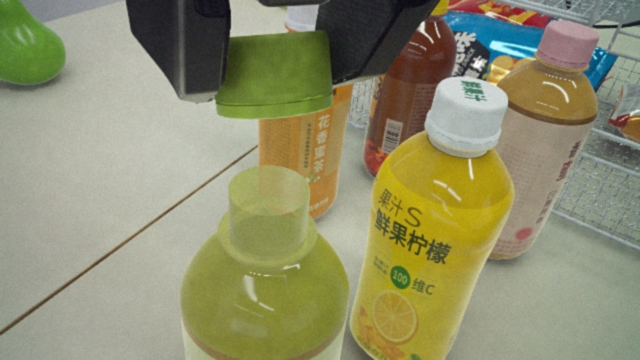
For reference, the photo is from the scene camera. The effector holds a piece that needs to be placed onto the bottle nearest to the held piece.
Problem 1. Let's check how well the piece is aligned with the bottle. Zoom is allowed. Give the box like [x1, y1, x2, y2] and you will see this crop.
[100, 0, 450, 350]
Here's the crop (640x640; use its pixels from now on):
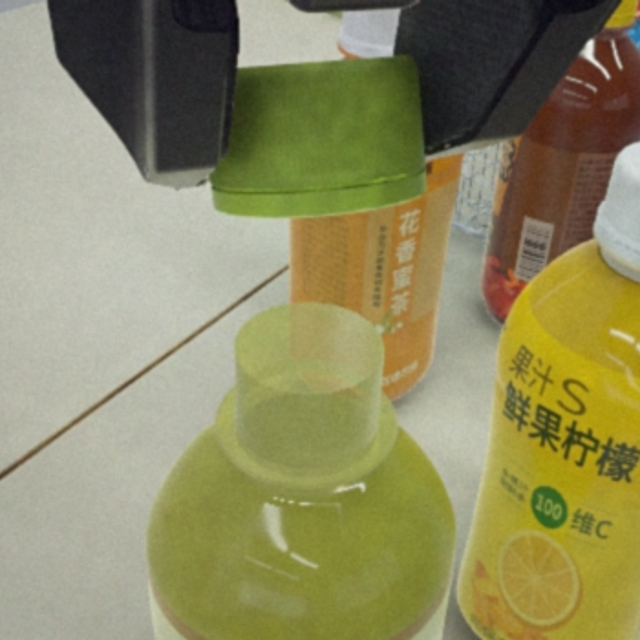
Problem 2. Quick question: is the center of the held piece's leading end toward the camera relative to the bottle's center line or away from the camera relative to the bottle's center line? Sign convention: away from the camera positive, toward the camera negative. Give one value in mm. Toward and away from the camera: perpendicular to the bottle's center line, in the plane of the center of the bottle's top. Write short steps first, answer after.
Bottom at [321, 199], bottle at [310, 344]
Gap along the axis ≈ 29.1 mm
Pushed straight on, it lands at [315, 362]
Its miss has a component of 17.6 px toward the camera
Scale that way ≈ 3.91 px/mm
Offset = 17.6 / 3.91 = 4.5 mm
Answer: -4.5
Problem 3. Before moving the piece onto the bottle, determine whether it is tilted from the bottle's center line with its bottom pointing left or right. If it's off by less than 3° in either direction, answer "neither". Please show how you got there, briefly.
Bottom at [321, 199]
10 mm back along its center line: [314, 125]
If it were straight, that would be at [323, 132]
The difference has a component of 9.6 px left
At about 7.54 px/mm, that's 9.6 / 7.54 = 1.3 mm
Its rear end leans asin(1.3 / 10) = 7° that way, so its bottom points right
Answer: Right
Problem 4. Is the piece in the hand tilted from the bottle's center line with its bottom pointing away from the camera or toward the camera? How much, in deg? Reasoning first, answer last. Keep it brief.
If it were straight, the piece would be seen about 61° from end-on
It's seen about 82° from end-on
Its rear end leans 82 - 61 = 21° away from the camera, so its bottom points toward the camera
Answer: 21° toward
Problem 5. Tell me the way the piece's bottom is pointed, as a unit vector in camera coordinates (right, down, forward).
[0.07, 0.95, 0.29]
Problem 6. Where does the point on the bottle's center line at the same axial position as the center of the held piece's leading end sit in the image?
[314, 183]
